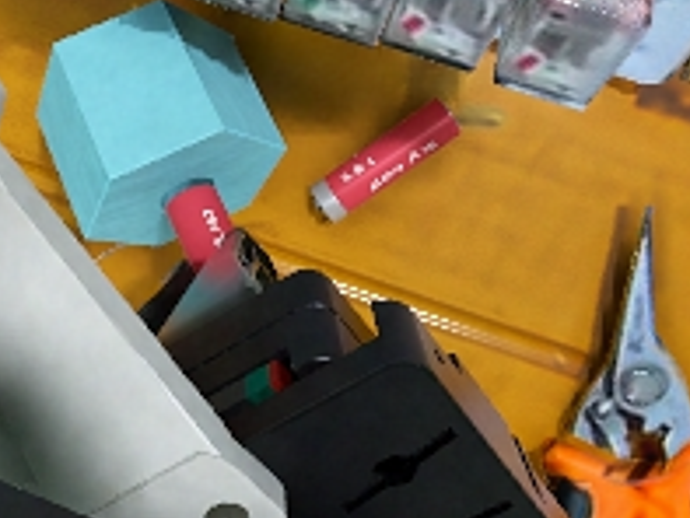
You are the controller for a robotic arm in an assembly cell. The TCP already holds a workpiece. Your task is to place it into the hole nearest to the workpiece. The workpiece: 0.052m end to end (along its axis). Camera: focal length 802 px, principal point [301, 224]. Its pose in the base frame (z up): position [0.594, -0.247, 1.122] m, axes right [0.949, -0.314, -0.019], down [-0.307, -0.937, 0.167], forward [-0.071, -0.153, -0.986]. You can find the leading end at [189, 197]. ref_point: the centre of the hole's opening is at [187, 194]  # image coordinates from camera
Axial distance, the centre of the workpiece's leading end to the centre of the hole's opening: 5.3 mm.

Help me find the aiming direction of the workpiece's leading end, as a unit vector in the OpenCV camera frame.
[-0.43, -0.85, 0.31]
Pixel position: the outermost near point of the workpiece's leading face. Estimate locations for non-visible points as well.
[185, 187]
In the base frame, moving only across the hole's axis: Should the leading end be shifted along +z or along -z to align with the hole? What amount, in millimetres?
Can't tell exactly from this view: somewhere between 14.0 mm -z and 4.0 mm -z. A closer look or another angle would help.
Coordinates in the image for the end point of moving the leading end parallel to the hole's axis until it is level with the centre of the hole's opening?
[182, 180]
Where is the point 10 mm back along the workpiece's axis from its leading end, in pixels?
[204, 229]
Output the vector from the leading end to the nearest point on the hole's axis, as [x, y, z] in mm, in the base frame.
[-1.4, -4.5, -7.9]
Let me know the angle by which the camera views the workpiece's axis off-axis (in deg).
67
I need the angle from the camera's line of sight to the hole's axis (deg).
65
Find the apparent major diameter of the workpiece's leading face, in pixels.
55
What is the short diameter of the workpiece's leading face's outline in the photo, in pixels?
22
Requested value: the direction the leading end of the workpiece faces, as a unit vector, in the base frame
[-0.17, 0.88, -0.44]
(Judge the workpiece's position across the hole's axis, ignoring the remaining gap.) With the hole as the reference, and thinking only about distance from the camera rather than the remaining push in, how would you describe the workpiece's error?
Closer to the camera than the target
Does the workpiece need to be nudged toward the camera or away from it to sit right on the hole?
Away from it
